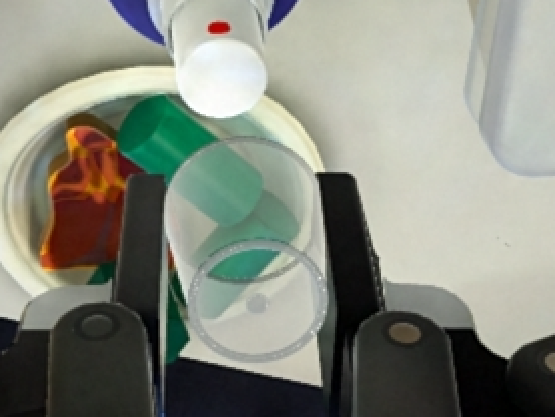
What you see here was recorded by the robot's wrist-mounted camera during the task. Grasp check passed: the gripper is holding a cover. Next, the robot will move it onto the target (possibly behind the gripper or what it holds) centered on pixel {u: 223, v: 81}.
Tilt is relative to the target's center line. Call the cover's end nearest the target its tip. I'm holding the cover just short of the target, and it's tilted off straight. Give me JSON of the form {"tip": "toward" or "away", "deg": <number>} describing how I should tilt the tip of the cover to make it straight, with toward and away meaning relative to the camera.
{"tip": "toward", "deg": 17}
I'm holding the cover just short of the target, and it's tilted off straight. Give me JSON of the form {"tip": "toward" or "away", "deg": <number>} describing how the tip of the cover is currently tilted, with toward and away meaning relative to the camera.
{"tip": "away", "deg": 17}
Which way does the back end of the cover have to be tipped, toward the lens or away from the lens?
Away from the lens
